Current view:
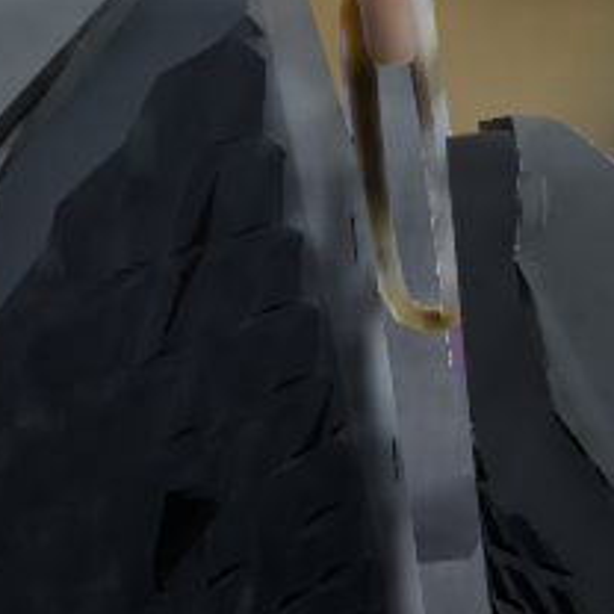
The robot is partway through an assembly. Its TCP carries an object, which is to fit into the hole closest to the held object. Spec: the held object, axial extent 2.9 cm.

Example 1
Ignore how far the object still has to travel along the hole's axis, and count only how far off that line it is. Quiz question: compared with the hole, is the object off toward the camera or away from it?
Away from it
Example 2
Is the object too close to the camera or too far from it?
Too far
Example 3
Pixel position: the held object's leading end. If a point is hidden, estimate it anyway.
(433,326)
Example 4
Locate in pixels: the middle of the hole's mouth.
(416,521)
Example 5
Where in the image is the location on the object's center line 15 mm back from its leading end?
(410,164)
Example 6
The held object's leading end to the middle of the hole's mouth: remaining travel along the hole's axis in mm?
13.1 mm
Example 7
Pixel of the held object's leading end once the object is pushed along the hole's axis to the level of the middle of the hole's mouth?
(445,435)
